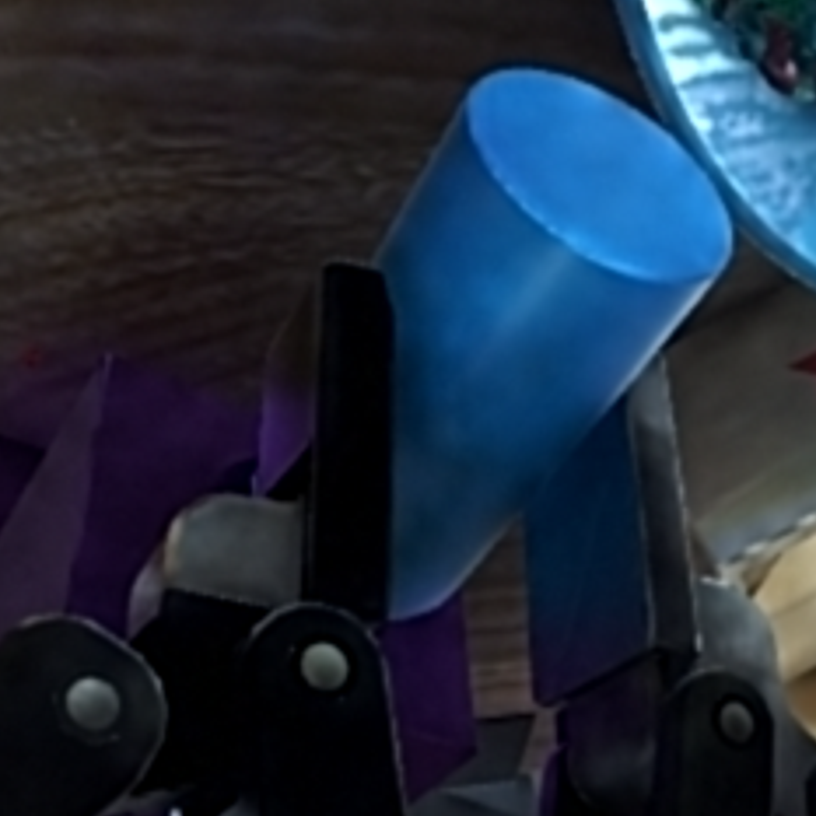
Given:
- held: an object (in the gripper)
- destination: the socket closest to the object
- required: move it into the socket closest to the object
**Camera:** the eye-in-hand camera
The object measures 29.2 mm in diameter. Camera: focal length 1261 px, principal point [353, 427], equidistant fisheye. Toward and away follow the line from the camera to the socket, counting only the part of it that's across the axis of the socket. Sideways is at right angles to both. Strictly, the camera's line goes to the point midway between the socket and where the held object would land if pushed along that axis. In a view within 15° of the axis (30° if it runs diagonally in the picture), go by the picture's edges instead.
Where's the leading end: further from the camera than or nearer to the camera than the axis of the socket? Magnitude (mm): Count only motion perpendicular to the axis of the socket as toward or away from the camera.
nearer, 6.4 mm
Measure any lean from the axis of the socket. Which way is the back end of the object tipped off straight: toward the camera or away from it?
The back end is tipped toward the camera.
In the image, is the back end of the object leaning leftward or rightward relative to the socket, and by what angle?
Leftward, 5°
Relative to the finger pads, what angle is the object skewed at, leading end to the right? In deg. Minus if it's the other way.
0
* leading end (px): [360, 519]
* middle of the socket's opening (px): [305, 550]
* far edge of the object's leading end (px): [413, 457]
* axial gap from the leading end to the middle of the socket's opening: 15.8 mm
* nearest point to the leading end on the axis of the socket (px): [366, 482]
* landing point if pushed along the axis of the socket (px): [298, 587]
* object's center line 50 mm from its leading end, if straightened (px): [613, 239]
